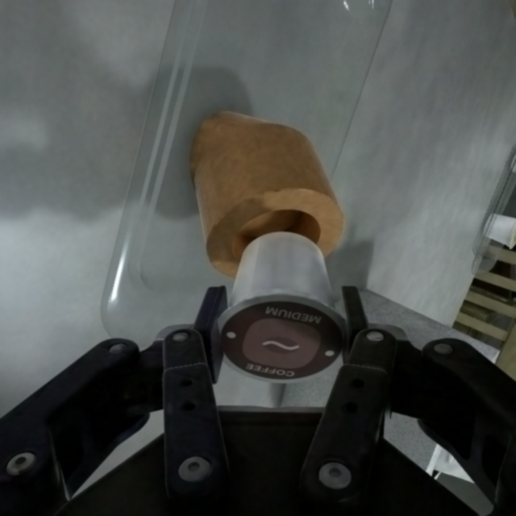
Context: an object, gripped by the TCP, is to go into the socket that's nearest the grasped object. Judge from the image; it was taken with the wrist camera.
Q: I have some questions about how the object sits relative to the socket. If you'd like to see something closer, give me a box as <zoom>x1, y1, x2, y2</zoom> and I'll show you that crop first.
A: <zoom>160, 160, 370, 370</zoom>
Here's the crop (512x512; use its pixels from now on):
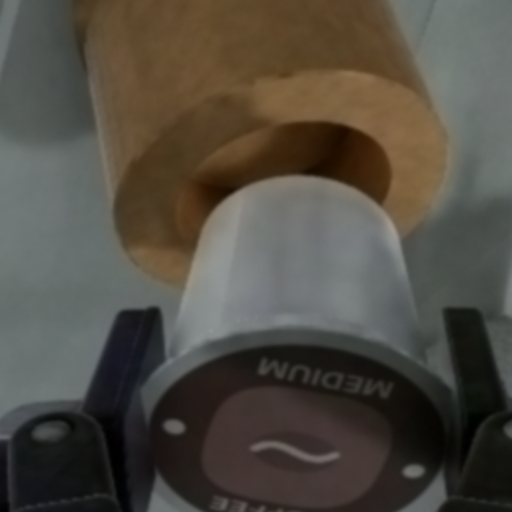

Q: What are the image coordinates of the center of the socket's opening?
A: (284, 199)

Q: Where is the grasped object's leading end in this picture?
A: (298, 254)

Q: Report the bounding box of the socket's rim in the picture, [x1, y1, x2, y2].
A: [175, 121, 391, 266]

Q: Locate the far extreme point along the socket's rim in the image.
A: (302, 259)

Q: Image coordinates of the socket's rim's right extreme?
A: (391, 167)

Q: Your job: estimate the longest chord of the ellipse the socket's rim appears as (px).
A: 221

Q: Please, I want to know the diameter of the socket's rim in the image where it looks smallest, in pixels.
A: 136

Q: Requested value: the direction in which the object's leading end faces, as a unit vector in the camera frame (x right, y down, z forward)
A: [0.05, -0.65, 0.75]

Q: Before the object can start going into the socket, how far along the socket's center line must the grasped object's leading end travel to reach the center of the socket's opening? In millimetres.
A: 13.1 mm

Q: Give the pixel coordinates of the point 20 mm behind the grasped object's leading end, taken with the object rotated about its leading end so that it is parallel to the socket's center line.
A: (326, 347)

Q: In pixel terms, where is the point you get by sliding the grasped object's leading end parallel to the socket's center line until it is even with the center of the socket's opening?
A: (282, 198)

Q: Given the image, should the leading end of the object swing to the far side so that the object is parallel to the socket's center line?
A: No

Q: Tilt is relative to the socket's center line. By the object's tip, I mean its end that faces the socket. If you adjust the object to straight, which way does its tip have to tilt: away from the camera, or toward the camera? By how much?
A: Toward the camera, 15 degrees

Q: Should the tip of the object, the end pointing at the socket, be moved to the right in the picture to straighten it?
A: No

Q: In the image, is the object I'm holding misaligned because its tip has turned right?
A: Yes
